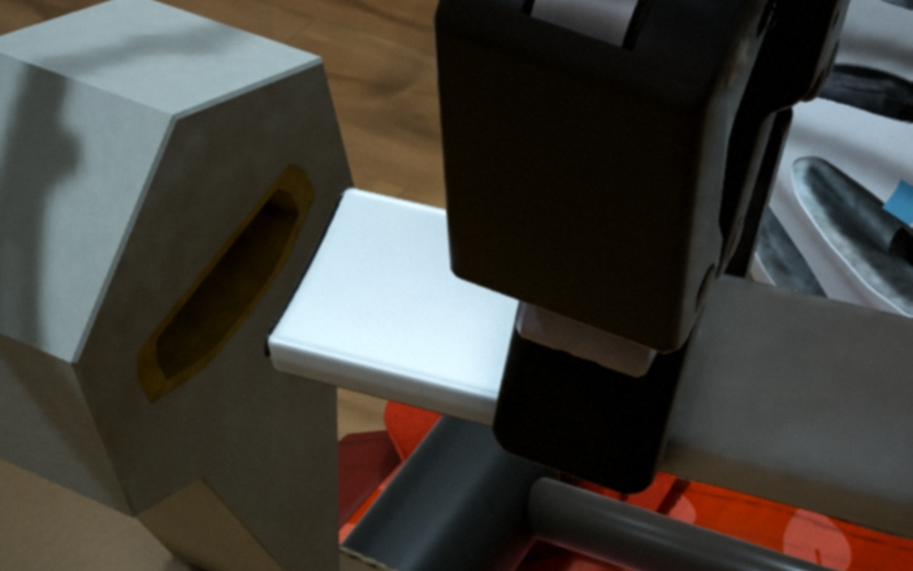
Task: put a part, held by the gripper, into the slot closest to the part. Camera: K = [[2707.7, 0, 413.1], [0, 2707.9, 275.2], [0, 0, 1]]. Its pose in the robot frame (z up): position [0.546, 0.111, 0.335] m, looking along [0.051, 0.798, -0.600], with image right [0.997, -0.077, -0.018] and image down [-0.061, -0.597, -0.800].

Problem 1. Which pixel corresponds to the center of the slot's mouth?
[230, 287]
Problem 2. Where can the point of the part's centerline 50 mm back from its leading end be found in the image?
[659, 364]
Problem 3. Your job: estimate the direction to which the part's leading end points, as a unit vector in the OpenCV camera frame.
[-0.93, -0.23, 0.29]
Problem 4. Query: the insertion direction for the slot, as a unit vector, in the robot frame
[-0.79, 0.61, 0.00]
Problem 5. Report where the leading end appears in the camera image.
[307, 276]
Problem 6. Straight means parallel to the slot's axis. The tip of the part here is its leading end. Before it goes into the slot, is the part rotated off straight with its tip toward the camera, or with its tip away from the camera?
It's rotated with its tip toward the camera.
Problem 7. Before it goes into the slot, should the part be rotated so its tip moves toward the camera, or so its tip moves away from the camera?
It should be rotated so its tip moves away from the camera.
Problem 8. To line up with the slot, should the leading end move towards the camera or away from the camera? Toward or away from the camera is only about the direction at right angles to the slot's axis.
Away
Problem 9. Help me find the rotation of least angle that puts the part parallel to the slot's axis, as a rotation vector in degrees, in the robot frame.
[-1, -1, -11]
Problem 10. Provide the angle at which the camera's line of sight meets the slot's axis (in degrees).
60.1°
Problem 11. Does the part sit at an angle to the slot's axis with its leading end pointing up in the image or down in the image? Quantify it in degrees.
Down, 6.7°
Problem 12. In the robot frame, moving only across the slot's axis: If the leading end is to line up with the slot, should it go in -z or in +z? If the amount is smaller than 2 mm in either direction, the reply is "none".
-z
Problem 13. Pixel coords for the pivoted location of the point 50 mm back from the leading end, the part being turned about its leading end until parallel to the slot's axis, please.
[629, 399]
